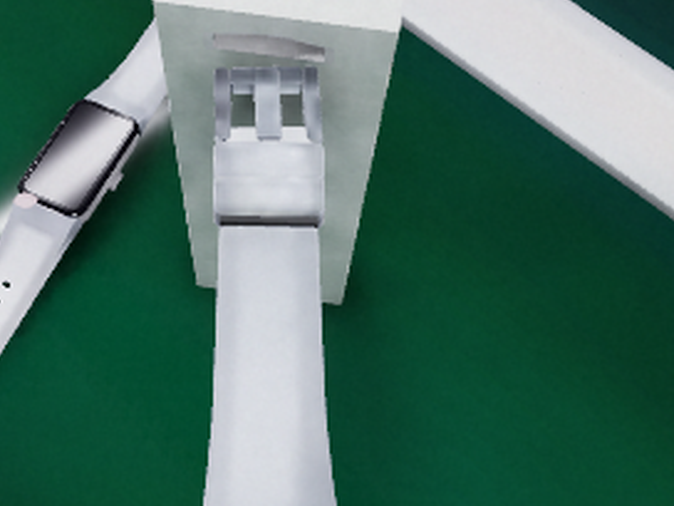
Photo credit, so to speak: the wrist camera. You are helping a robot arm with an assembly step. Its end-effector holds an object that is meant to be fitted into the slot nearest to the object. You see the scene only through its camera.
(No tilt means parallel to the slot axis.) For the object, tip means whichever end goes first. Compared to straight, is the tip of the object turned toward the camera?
No
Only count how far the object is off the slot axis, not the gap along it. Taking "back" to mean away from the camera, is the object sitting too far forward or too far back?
too far back
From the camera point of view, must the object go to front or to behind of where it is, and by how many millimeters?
To front, 3.6 mm
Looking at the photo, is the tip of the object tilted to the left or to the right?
To the left.
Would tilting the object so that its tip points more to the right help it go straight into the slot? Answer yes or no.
yes
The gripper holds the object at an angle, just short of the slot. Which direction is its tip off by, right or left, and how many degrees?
Left, 7.0 degrees
